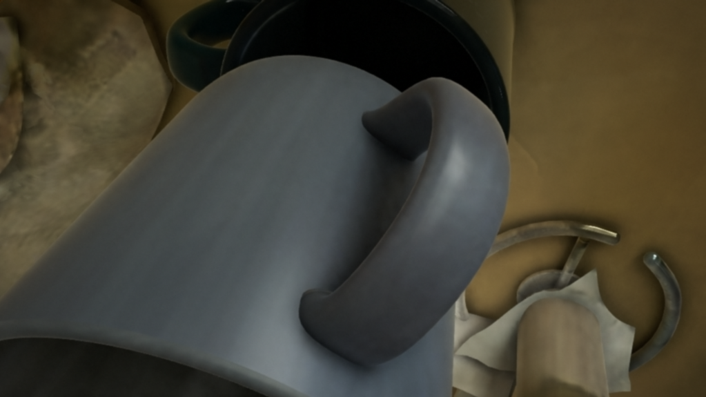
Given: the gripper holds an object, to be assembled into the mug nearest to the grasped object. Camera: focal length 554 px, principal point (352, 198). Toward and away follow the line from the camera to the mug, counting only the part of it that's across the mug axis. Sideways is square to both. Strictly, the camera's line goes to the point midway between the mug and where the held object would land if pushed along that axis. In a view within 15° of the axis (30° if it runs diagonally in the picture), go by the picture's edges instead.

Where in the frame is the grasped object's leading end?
(320, 175)

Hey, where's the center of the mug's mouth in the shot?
(356, 129)

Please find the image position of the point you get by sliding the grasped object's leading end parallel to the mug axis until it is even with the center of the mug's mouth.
(347, 122)

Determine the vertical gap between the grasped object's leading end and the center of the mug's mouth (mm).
31.4 mm

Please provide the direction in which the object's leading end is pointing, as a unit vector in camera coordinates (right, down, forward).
[0.23, -0.67, 0.71]

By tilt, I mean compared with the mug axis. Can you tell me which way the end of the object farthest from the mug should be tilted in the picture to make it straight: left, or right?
Left

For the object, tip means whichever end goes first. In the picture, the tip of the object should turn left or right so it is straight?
right

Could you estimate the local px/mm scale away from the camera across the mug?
2.5

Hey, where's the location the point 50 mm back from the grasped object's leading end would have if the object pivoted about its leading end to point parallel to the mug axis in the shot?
(254, 306)

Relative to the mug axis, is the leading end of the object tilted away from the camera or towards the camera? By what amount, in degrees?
towards, 5°

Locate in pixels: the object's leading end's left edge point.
(193, 119)

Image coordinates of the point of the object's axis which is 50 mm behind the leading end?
(259, 319)

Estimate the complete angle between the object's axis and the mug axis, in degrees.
5°
